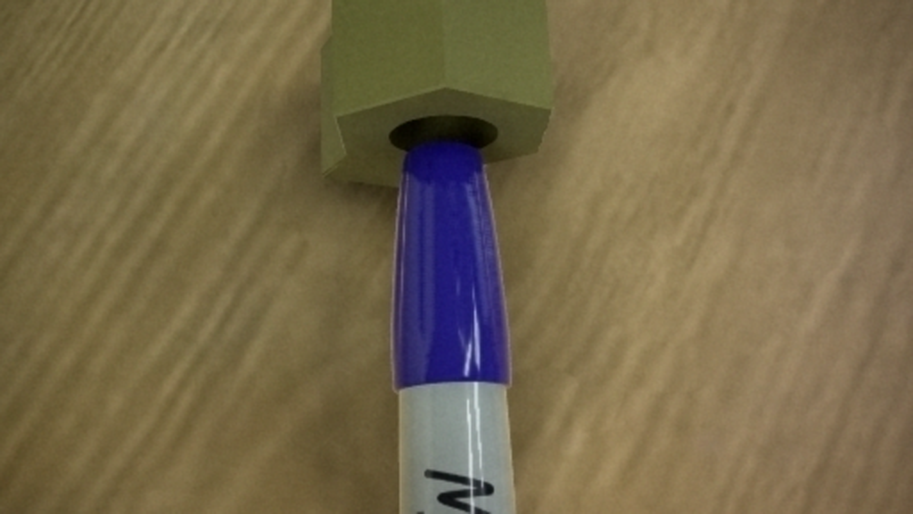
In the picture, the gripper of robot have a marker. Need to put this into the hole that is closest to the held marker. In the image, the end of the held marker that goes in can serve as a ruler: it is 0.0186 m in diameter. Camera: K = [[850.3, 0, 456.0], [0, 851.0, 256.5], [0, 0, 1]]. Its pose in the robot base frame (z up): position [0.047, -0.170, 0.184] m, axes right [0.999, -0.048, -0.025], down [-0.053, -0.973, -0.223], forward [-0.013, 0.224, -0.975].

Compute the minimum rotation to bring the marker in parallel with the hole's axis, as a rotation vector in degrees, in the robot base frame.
[3, 0, 0]
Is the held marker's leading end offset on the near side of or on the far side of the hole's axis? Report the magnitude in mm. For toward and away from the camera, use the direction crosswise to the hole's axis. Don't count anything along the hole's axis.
far side, 4.2 mm
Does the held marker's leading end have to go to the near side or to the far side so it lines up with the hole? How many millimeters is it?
near side, 4.2 mm
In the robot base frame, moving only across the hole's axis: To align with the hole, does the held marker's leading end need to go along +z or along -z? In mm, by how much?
+z, 4.2 mm
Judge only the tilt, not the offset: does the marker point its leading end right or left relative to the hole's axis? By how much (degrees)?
0 degrees
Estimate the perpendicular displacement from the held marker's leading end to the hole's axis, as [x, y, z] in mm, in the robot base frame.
[0.5, 0.0, 4.2]
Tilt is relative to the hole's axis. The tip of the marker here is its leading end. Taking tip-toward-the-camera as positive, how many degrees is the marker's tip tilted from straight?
-3 degrees
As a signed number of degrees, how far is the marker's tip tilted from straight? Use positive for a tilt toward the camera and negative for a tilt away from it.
-3°
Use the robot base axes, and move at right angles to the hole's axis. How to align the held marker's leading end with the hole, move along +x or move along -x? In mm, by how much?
+x, 0.5 mm
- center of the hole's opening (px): (443, 136)
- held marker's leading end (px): (442, 158)
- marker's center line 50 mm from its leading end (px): (453, 421)
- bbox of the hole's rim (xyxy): [388, 115, 498, 155]
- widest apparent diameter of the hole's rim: 110 px
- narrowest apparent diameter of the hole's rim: 40 px
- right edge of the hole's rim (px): (498, 133)
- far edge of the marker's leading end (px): (443, 173)
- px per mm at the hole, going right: 5.3
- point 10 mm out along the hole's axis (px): (446, 187)
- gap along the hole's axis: 2.8 mm
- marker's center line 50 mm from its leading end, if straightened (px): (455, 422)
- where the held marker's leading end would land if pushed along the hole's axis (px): (442, 144)
